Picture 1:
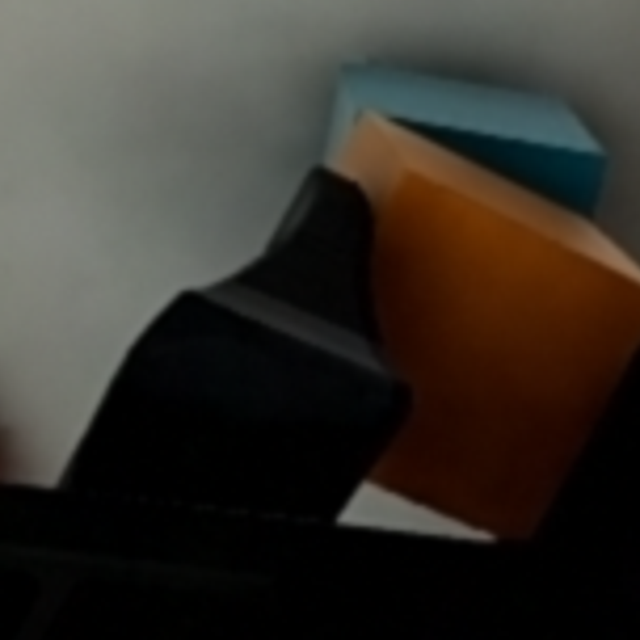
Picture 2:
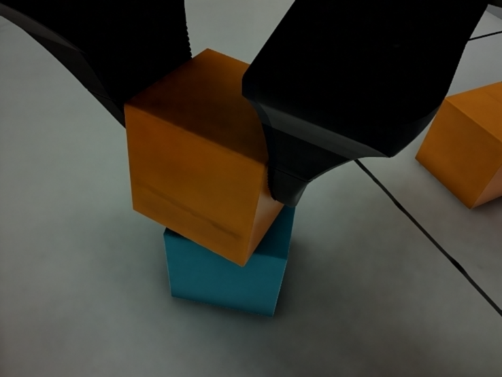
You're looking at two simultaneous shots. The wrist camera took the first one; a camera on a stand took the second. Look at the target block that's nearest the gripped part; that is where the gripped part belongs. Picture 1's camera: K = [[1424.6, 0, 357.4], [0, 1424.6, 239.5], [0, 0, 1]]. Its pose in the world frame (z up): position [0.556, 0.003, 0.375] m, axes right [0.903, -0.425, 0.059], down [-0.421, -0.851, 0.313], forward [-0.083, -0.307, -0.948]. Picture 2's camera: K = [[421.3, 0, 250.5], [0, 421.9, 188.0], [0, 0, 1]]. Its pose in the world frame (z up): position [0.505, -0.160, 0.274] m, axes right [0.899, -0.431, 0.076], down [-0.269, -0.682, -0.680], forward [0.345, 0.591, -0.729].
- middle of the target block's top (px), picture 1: (457, 255)
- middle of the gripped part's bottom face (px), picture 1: (417, 276)
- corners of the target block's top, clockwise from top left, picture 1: (356, 109), (612, 155), (551, 391), (307, 352)
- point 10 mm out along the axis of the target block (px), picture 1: (465, 277)
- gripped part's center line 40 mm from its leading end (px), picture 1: (468, 367)
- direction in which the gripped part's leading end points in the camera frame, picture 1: [-0.12, -0.27, 0.96]
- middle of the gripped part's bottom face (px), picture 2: (218, 199)
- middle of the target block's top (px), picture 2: (237, 200)
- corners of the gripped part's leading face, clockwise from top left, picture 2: (131, 210), (199, 145), (295, 189), (243, 268)
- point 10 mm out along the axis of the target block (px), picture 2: (239, 180)
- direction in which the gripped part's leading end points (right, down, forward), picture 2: [-0.14, 0.71, 0.69]
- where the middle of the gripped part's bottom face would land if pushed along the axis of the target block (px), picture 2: (218, 205)
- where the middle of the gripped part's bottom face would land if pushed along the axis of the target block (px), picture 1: (415, 270)
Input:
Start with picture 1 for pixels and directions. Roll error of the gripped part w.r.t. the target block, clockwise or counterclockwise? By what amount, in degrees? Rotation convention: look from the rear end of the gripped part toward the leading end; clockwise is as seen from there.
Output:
clockwise, 17°
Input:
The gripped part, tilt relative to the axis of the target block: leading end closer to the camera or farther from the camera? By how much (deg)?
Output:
farther, 1°
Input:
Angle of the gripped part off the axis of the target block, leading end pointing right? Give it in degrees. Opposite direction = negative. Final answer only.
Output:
-4
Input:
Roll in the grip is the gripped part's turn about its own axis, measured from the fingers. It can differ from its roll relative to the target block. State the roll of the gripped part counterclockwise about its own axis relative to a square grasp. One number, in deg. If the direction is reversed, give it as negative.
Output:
-1
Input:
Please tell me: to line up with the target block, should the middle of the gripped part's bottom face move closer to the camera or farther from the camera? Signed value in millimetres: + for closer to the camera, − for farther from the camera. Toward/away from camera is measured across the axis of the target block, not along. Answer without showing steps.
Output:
0.1
